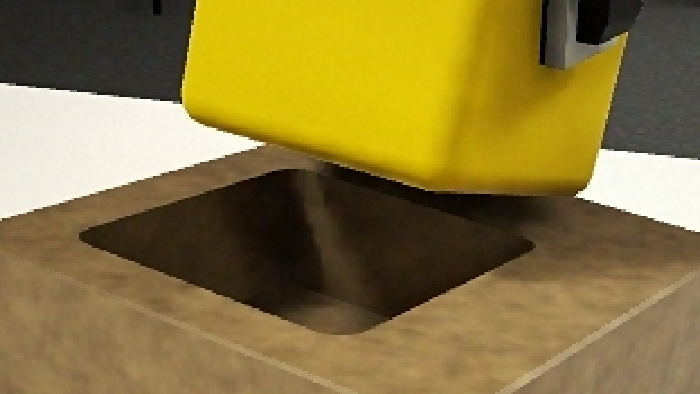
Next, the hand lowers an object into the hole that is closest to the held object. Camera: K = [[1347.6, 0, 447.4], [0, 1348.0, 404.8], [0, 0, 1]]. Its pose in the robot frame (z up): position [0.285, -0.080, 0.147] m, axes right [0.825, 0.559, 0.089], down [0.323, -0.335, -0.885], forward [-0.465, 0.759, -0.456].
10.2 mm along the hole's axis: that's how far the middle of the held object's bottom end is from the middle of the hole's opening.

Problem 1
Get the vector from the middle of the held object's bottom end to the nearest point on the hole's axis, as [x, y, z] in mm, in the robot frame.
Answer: [2.2, -28.4, 0.0]

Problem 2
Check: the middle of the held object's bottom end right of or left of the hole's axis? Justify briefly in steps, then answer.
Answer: Lower end at (389, 162), hole at (314, 240)
Gap along the axis ≈ 10.2 mm
Pushed straight in, it lands at (386, 206)
Its miss has a component of 70.2 px right
Scale that way ≈ 4.64 px/mm
Offset = 70.2 / 4.64 = 15.1 mm
Final answer: Right

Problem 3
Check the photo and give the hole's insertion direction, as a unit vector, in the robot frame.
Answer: [0.00, 0.00, -1.00]

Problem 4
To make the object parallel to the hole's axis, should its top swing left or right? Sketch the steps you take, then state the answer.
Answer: Lower end at (389, 162)
30 mm back along its center line: (418, 25)
If it were straight, that would be at (399, 25)
The difference has a component of 19.2 px right
At about 4.69 px/mm, that's 19.2 / 4.69 = 4.1 mm
Its top leans asin(4.1 / 30) = 8° that way, so its lower end points left
Final answer: Left

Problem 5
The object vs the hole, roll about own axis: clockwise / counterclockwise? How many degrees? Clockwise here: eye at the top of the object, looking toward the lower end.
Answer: 1° counterclockwise

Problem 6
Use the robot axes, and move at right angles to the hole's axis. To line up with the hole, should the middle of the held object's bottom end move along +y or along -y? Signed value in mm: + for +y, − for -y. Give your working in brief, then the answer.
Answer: Move right ≈ -15.1 mm, along [0.80, 0.60, 0.00]
Move farther from the camera ≈ -24.1 mm, along [-0.60, 0.80, 0.00]
y: -15.1 × 0.6 + -24.1 × 0.8 = -28.3 mm
Final answer: -28.3

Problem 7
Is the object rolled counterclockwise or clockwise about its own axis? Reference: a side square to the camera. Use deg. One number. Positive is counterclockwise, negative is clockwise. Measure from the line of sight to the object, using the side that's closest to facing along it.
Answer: -33

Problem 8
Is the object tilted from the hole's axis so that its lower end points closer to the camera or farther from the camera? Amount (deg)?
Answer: 12° closer

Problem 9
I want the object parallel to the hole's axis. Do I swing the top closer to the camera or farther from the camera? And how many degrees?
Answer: 12° closer

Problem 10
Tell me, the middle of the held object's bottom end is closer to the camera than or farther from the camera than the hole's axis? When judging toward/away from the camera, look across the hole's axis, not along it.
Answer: Farther

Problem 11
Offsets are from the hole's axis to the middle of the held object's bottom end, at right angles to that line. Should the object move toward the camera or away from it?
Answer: toward

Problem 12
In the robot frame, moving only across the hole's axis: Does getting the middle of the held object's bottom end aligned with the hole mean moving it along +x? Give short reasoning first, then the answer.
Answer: Move right ≈ -15.1 mm, along [0.80, 0.60, 0.00]
Move farther from the camera ≈ -24.1 mm, along [-0.60, 0.80, 0.00]
x: -15.1 × 0.8 + -24.1 × -0.6 = 2.4 mm
Final answer: Yes

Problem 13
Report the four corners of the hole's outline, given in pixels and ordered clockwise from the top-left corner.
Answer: (64, 235), (293, 165), (546, 243), (343, 342)

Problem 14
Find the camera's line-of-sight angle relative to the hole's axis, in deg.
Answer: 69

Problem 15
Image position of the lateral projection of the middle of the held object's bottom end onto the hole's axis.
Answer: (316, 192)
